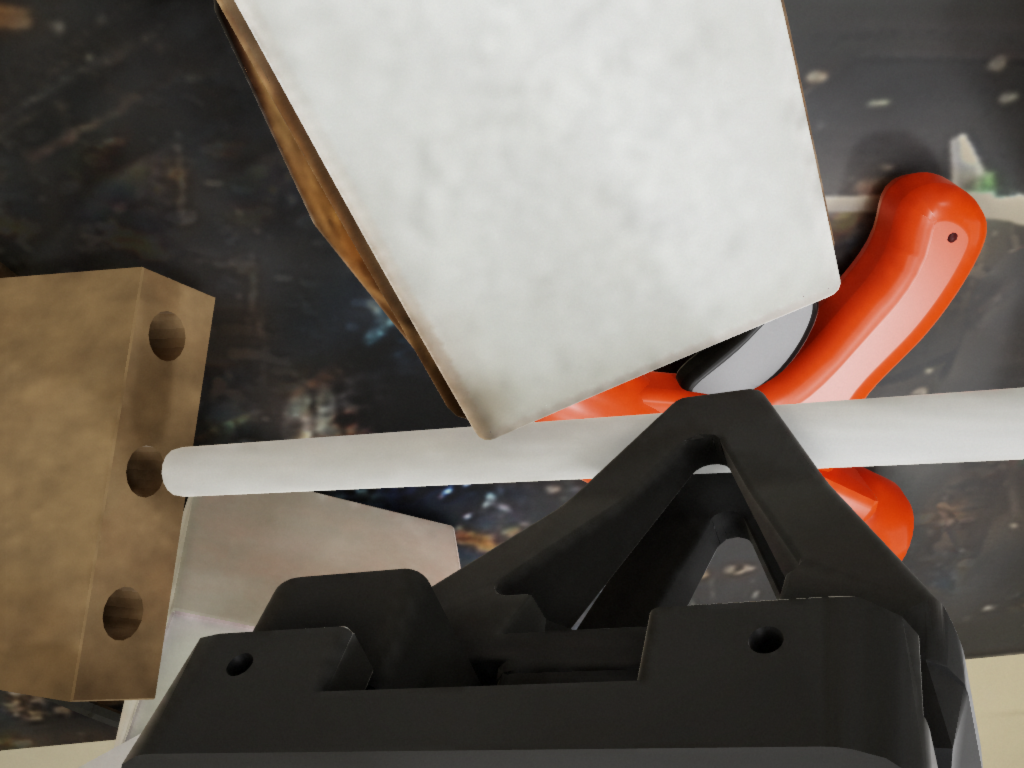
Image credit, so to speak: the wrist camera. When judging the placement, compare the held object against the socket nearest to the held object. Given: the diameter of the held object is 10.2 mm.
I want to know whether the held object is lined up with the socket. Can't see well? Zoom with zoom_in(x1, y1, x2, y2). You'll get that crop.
zoom_in(80, 330, 350, 600)
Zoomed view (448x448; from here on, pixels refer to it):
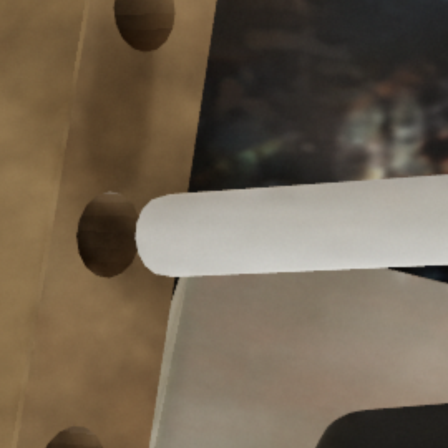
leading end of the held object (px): [164, 235]
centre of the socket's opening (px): [109, 234]
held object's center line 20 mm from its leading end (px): [288, 228]
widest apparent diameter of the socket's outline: 86 px
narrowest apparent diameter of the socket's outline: 63 px
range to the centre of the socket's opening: 25.4 cm
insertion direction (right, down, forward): [-0.89, 0.01, 0.46]
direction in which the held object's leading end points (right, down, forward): [-0.89, 0.08, 0.45]
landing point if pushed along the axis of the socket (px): [108, 234]
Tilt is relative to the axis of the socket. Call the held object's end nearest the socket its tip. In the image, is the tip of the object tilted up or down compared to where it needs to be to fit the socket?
down
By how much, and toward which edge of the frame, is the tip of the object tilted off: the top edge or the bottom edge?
4° toward the bottom edge
